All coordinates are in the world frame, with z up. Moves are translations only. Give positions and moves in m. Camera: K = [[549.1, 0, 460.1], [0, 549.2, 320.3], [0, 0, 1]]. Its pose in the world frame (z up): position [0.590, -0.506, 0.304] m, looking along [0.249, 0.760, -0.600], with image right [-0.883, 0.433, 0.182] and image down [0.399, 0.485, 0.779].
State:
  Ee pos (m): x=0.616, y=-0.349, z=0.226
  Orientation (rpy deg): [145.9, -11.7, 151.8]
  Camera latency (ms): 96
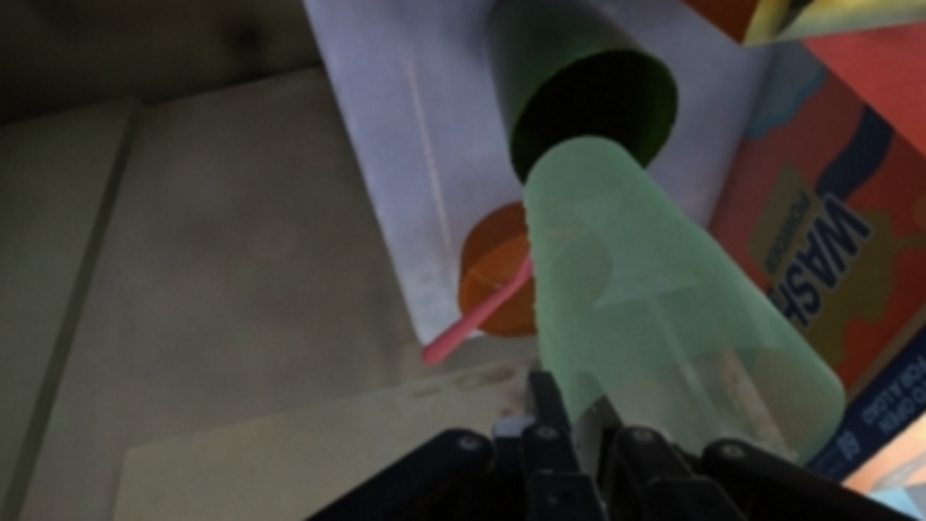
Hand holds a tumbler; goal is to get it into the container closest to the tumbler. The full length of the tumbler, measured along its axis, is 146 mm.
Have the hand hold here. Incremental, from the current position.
x=0.000, y=0.000, z=0.000
